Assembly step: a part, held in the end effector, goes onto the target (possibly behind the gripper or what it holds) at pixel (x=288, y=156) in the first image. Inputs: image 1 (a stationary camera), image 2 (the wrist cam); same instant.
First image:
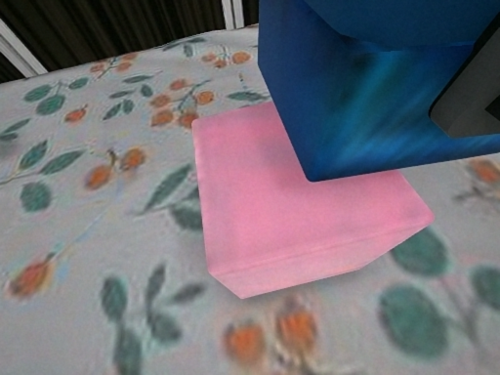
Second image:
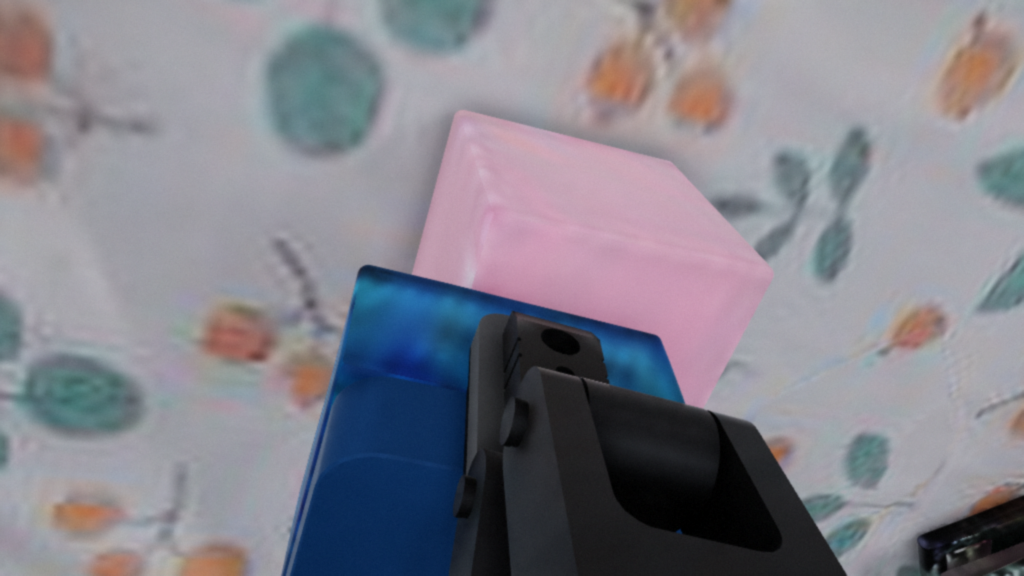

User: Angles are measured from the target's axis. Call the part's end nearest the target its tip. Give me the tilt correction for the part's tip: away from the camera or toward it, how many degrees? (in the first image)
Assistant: Away from the camera, 4°

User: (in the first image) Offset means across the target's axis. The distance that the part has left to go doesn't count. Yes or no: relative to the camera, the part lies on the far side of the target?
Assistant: Yes

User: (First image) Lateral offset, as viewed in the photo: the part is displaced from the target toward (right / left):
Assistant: Right

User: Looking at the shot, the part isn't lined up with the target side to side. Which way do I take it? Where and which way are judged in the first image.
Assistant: Left

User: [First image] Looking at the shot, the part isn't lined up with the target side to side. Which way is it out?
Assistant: Right

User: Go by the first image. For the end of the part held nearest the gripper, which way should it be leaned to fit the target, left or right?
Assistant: left

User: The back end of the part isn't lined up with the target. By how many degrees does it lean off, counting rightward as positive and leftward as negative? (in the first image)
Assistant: +5°
